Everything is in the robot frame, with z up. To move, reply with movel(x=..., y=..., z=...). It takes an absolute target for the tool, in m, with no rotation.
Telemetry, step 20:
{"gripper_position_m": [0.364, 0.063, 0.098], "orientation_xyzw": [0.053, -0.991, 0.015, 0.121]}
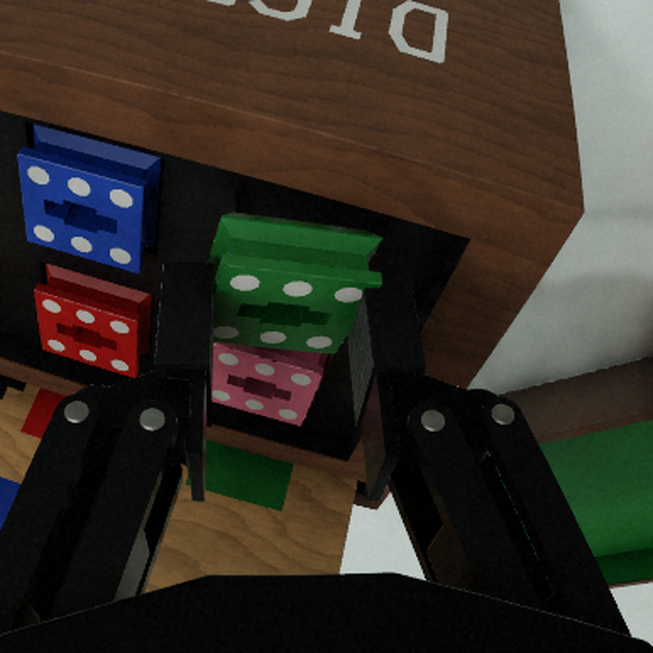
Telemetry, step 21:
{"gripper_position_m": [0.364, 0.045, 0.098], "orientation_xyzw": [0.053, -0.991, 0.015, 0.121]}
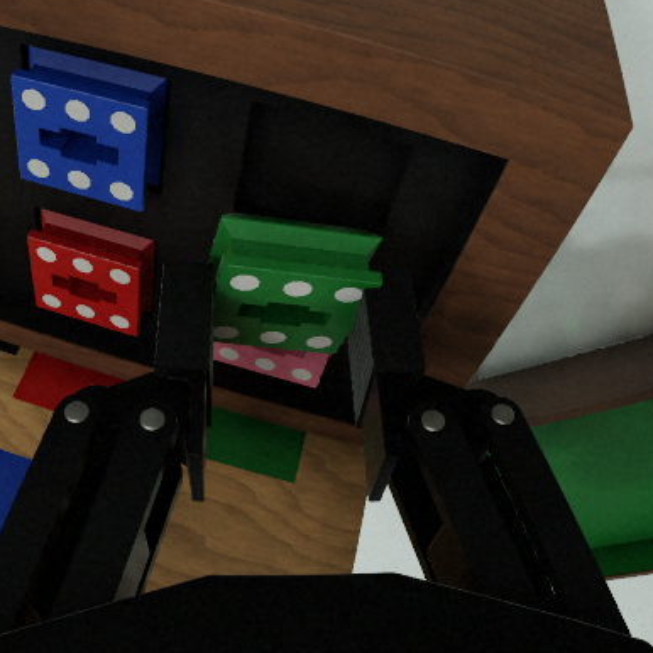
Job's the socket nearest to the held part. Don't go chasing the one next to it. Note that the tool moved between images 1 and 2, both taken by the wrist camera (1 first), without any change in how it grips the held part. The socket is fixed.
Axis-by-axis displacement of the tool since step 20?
[0.000, -0.018, 0.000]
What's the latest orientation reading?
[0.053, -0.991, 0.015, 0.121]
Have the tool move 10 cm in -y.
movel(x=0.364, y=-0.055, z=0.098)
